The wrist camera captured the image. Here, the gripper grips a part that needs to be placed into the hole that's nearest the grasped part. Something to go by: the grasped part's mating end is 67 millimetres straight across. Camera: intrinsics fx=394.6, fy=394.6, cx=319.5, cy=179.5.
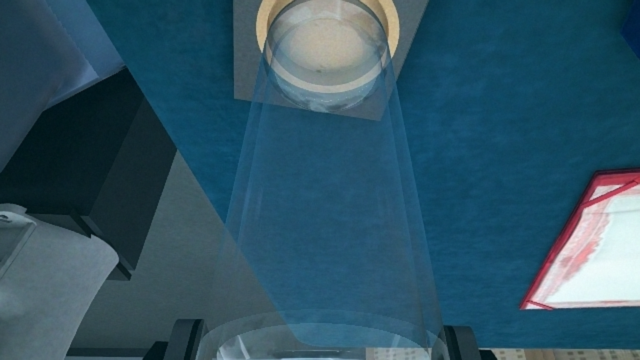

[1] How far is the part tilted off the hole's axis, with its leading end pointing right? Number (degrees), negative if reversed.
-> -1
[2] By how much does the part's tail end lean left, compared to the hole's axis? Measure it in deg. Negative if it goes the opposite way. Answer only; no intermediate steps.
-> -1
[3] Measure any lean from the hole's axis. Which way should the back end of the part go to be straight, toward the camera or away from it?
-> Away from the camera, by 5°.
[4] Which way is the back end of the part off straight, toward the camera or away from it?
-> Toward the camera, by 5°.
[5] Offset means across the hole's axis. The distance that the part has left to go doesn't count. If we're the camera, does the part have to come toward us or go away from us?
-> toward us
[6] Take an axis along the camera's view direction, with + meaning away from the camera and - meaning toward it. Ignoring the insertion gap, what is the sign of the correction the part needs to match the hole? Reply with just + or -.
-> -
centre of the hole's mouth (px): (327, 37)
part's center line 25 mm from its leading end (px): (325, 78)
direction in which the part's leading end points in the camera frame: [0.02, -0.74, 0.67]
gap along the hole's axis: 10 mm
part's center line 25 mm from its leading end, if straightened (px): (324, 81)
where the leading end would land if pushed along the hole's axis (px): (326, 42)
